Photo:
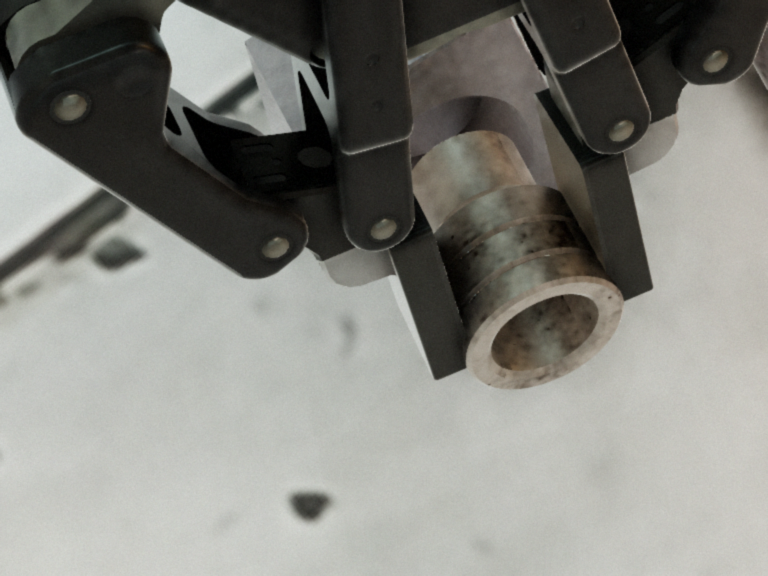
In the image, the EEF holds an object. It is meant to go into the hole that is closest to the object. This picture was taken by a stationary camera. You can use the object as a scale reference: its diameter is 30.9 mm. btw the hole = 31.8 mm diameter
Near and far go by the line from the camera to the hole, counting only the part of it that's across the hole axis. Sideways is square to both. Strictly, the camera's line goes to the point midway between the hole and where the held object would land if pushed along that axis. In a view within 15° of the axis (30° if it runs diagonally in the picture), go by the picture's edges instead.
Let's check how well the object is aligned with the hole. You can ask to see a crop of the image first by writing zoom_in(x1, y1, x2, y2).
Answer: zoom_in(270, 80, 640, 450)
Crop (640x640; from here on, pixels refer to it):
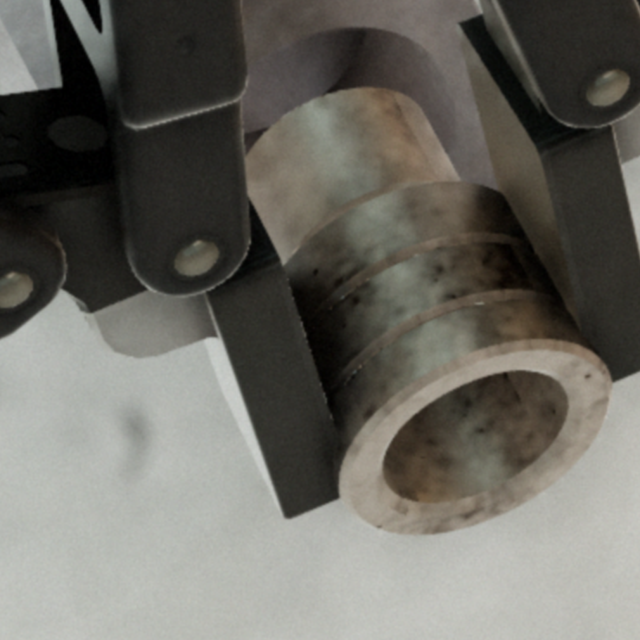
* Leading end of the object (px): [330, 157]
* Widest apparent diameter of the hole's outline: 284 px
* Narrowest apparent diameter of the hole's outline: 210 px
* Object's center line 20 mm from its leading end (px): [398, 288]
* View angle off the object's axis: 53 deg
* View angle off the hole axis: 42 deg
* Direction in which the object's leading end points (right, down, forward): [-0.34, -0.74, 0.58]
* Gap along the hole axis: 3 mm
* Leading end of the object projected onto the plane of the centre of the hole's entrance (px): [322, 144]
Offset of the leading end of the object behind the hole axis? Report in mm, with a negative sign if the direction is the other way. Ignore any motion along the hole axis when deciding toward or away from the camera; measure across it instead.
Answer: 0
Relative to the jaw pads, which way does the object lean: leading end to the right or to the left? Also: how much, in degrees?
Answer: 0 deg
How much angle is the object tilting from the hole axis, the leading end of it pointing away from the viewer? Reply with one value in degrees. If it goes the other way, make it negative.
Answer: -10
